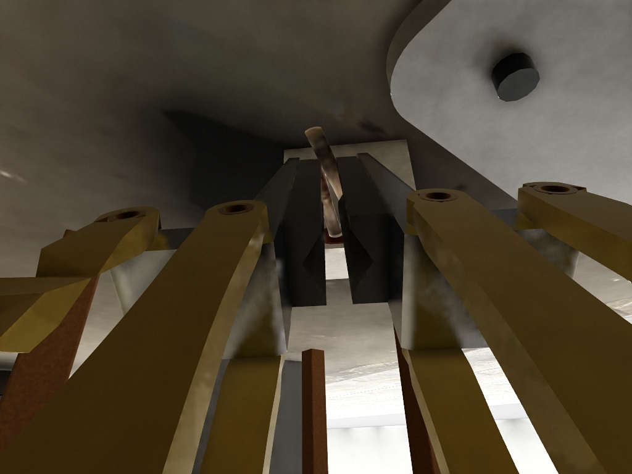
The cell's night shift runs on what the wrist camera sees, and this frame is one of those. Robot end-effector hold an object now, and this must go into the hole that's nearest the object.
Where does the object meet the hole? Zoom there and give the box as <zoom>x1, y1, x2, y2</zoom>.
<zoom>260, 100, 430, 270</zoom>
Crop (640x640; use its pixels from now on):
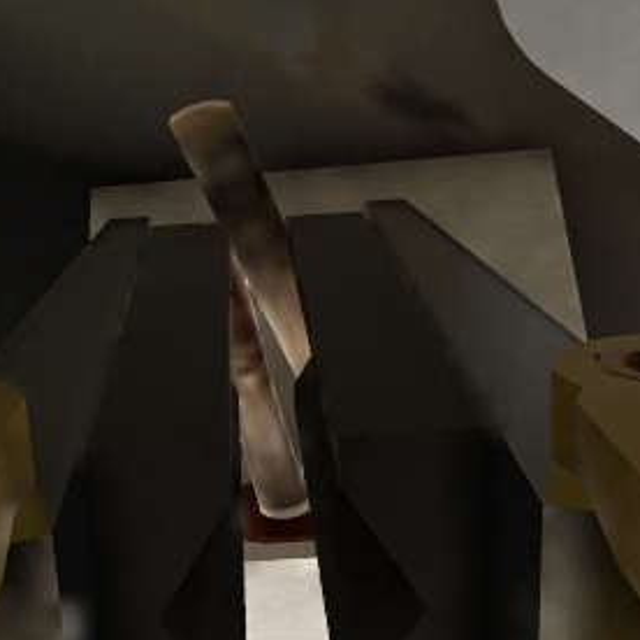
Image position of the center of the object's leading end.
(338, 502)
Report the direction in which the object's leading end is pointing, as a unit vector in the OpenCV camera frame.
[0.25, 0.38, 0.89]
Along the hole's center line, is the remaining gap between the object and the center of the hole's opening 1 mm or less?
yes
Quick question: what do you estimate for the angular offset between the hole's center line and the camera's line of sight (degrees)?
30°
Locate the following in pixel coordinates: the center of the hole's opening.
(340, 503)
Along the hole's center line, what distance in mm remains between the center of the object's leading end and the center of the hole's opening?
0.6 mm
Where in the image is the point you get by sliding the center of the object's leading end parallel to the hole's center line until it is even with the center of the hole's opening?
(338, 504)
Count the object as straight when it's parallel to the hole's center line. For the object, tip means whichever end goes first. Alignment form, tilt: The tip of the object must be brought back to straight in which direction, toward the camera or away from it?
The tip must be brought back 6° toward the camera.
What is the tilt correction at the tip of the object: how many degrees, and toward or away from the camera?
6° toward the camera
